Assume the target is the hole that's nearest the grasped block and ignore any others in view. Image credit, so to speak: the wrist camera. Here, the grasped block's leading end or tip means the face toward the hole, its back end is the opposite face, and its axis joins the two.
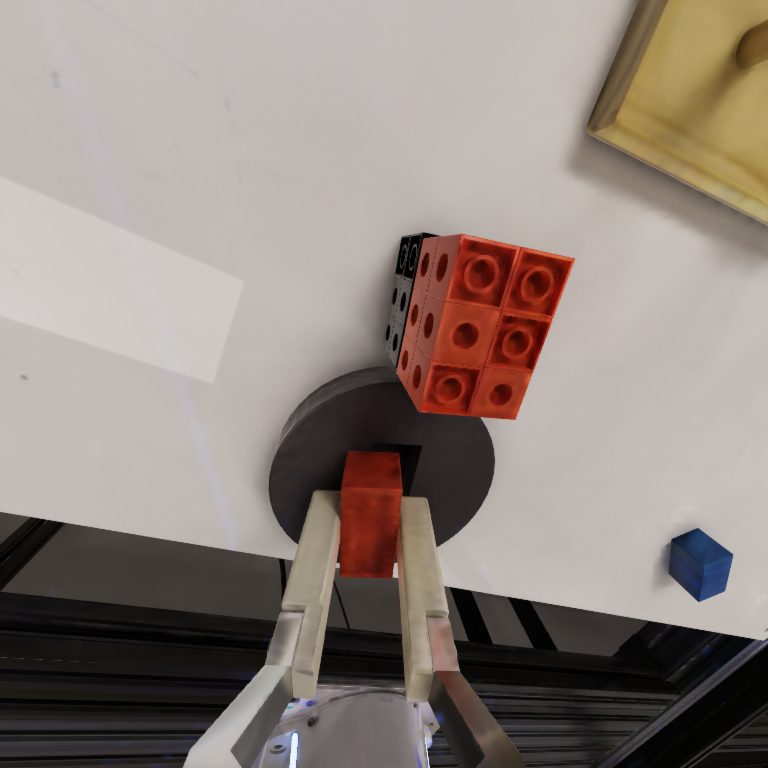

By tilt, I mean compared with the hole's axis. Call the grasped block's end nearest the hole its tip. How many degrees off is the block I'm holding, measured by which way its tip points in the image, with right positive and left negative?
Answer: 9°

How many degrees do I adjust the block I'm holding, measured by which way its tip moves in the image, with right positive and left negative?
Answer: -9°

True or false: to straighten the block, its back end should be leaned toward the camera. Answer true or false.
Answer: false

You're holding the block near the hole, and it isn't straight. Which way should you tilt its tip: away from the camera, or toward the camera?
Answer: toward

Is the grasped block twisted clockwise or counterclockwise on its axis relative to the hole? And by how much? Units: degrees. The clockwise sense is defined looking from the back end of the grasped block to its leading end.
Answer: counterclockwise, 6°

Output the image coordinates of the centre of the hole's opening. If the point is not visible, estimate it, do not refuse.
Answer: (388, 487)

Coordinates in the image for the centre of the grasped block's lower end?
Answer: (370, 494)

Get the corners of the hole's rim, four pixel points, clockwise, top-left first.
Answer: (372, 442), (422, 445), (401, 525), (356, 525)

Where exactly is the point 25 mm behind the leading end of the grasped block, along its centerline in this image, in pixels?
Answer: (369, 530)

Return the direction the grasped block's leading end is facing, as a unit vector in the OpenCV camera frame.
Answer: [-0.01, -0.38, 0.92]

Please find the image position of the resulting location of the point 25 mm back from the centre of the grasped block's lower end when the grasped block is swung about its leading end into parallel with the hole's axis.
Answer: (376, 529)

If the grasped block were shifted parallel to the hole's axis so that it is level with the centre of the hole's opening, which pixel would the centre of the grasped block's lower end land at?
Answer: (369, 487)
